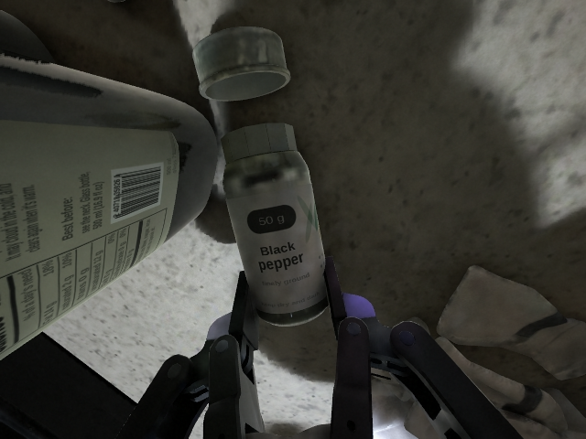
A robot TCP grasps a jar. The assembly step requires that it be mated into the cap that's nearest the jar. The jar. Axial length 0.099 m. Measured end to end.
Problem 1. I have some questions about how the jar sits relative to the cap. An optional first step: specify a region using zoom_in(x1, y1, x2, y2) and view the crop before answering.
zoom_in(100, 70, 450, 420)
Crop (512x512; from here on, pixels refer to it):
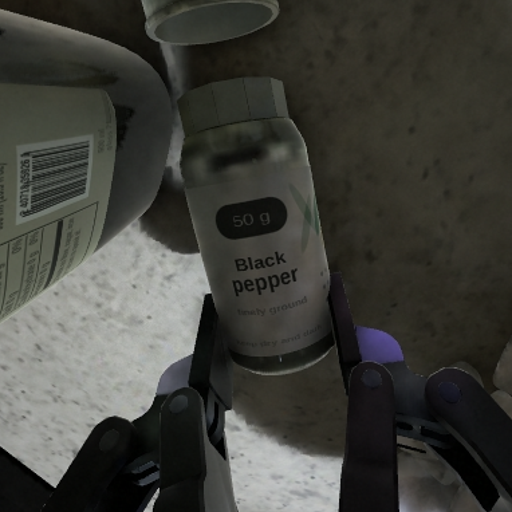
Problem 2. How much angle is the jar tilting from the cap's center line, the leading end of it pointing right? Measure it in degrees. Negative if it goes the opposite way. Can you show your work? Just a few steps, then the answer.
Leading end at [231, 94]
50 mm back along its center line: [259, 233]
If it were straight, that would be at [262, 228]
The difference has a component of 3.3 px left
At about 2.64 px/mm, that's 3.3 / 2.64 = 1.2 mm
Its rear end leans asin(1.2 / 50) = 1° that way, so its leading end points right
So: 1
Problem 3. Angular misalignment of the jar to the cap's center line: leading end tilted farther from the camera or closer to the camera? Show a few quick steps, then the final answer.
Leading end at [231, 94]
50 mm back along its center line: [259, 233]
If it were straight, that would be at [262, 228]
The difference has a component of 4.9 px closer to the camera
At about 0.78 px/mm, that's 4.9 / 0.78 = 6.3 mm
Its rear end leans asin(6.3 / 50) = 7° that way, so its leading end points farther from the camera
So: farther
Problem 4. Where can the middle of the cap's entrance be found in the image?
[214, 24]
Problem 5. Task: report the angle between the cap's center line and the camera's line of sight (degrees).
74
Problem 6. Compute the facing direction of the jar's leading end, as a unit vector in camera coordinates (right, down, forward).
[-0.19, -0.97, -0.15]
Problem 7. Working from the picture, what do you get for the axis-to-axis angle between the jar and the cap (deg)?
7
